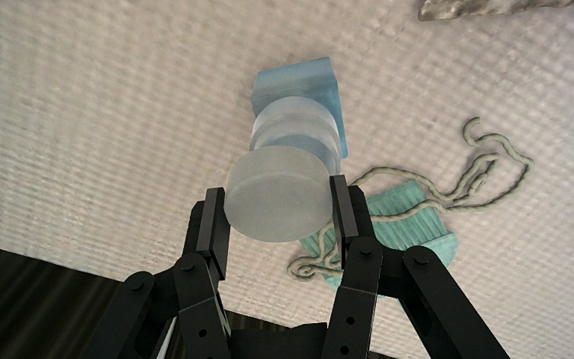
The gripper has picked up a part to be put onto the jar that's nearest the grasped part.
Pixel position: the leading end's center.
(278, 183)
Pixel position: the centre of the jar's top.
(295, 171)
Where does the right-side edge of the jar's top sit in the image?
(341, 172)
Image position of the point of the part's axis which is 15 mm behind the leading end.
(278, 206)
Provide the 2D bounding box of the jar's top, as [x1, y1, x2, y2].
[251, 131, 340, 206]
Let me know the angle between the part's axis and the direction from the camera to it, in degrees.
46.5°
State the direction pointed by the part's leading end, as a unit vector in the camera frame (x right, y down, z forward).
[-0.03, -0.72, 0.70]
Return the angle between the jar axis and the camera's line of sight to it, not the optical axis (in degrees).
31.6°
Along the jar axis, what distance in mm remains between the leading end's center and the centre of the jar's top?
6.9 mm
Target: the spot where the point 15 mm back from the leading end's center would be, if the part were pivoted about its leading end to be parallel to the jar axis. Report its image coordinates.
(277, 201)
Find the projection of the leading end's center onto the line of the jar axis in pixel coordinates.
(296, 178)
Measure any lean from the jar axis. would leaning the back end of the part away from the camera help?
no
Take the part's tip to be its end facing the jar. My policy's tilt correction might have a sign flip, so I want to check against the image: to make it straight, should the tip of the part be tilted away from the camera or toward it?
The tip should be tilted away from the camera.
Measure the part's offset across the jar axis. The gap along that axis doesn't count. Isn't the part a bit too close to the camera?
No
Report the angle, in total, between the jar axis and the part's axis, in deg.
13.3°
